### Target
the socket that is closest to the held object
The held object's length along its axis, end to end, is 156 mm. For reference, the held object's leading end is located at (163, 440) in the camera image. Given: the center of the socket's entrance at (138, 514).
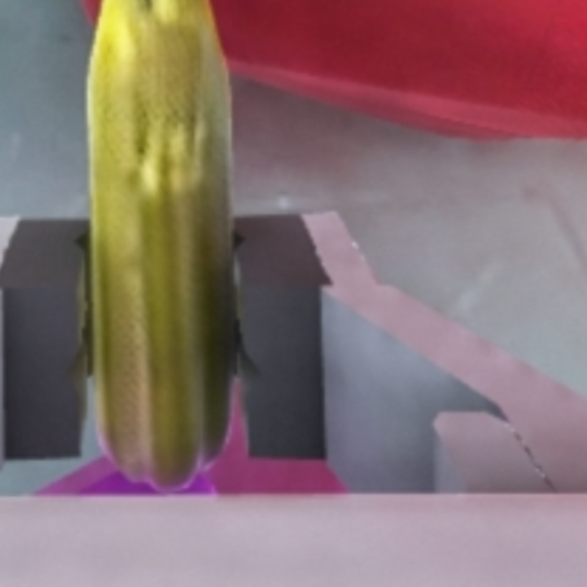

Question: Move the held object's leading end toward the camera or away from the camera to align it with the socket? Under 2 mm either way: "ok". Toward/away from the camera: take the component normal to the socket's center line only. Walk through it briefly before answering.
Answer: Leading end at (163, 440), socket at (138, 514)
Gap along the axis ≈ 9.8 mm
Pushed straight in, it lands at (173, 542)
Its miss has a component of 34.3 px toward the camera
Scale that way ≈ 5.18 px/mm
Offset = 34.3 / 5.18 = 6.6 mm
So: away
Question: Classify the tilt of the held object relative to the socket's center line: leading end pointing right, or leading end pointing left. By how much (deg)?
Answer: left, 4°
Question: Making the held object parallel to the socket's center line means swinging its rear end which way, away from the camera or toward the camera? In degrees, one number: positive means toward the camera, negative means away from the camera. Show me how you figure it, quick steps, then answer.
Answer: If it were straight, the held object would be seen about 67° from end-on
It's seen about 46° from end-on
Its rear end leans 67 - 46 = 21° toward the camera, so its leading end points away from the camera
So: -21
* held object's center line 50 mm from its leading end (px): (153, 50)
